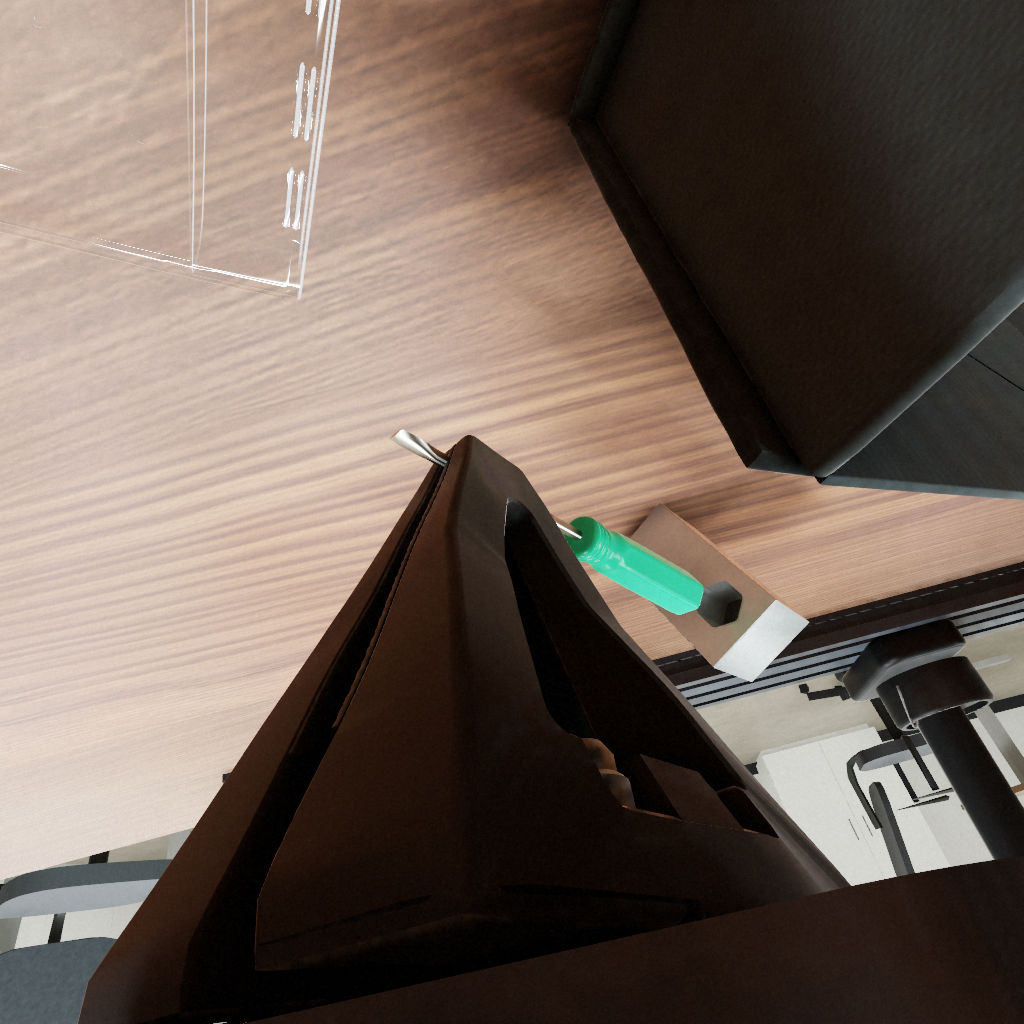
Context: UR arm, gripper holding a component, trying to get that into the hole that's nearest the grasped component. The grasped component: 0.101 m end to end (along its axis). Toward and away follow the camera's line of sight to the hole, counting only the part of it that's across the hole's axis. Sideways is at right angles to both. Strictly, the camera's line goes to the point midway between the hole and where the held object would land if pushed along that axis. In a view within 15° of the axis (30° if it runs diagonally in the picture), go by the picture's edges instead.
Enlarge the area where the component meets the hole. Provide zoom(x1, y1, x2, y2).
zoom(590, 500, 790, 700)
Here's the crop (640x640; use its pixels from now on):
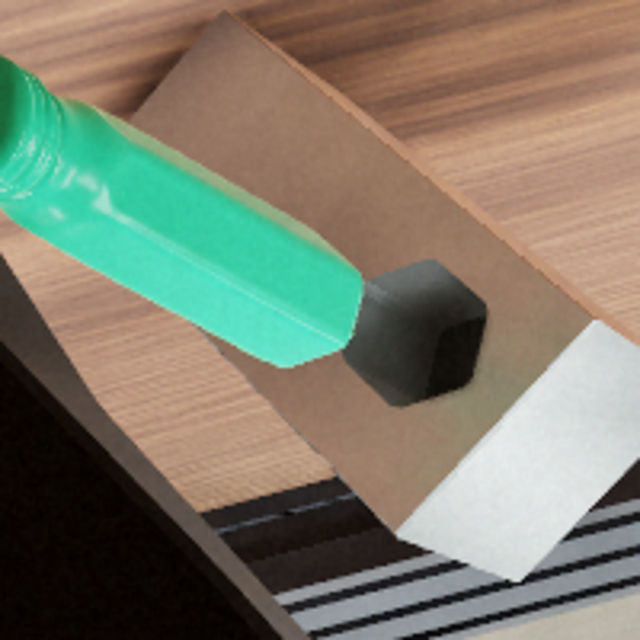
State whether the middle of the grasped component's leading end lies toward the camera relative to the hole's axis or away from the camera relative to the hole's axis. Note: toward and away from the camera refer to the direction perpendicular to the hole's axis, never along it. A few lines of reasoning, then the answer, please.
Leading end at (312, 308), hole at (413, 332)
Gap along the axis ≈ 21.4 mm
Pushed straight in, it lands at (416, 363)
Its miss has a component of 18.1 px toward the camera
Scale that way ≈ 10.42 px/mm
Offset = 18.1 / 10.42 = 1.7 mm
=> toward
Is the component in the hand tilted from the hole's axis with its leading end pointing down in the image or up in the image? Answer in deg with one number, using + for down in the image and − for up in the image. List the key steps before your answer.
Leading end at (312, 308)
30 mm back along its center line: (129, 206)
If it were straight, that would be at (129, 210)
The difference has a component of 3.4 px up in the image
At about 13.57 px/mm, that's 3.4 / 13.57 = 0.3 mm
Its tail end leans asin(0.3 / 30) = 1° that way, so its leading end points down in the image
=> 1
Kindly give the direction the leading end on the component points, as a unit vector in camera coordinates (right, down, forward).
[0.65, 0.35, 0.68]
